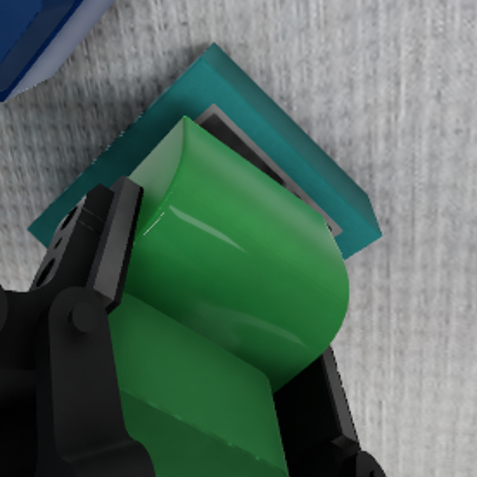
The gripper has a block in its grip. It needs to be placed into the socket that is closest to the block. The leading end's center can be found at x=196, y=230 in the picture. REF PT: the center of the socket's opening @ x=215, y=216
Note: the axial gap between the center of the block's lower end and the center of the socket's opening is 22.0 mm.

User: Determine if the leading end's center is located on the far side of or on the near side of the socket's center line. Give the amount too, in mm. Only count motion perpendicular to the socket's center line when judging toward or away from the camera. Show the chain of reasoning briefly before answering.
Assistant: Leading end at x=196, y=230, socket at x=215, y=216
Gap along the axis ≈ 22.0 mm
Pushed straight in, it lands at x=207, y=194
Its miss has a component of 18.6 px to the near side
Scale that way ≈ 2.12 px/mm
Offset = 18.6 / 2.12 = 8.8 mm
Answer: near side, 8.8 mm

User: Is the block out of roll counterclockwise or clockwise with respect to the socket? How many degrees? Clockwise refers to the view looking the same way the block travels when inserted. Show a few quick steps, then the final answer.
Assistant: Across its leading end, its midline runs from x=123, y=182 to x=263, y=274
Matched to the socket, that would run from x=127, y=178 to x=259, y=277
So it's rolled about 4° counterclockwise
Answer: counterclockwise, 4°

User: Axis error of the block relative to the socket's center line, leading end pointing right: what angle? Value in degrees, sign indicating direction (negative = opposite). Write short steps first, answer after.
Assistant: Leading end at x=196, y=230
50 mm back along its center line: x=206, y=385
If it were straight, that would be at x=152, y=372
The difference has a component of 56.0 px right
At about 4.47 px/mm, that's 56.0 / 4.47 = 12.5 mm
Its back end leans asin(12.5 / 50) = 14° that way, so its leading end points left
Answer: -14
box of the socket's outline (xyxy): [110, 111, 333, 308]
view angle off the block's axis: 41°
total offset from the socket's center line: 10.2 mm
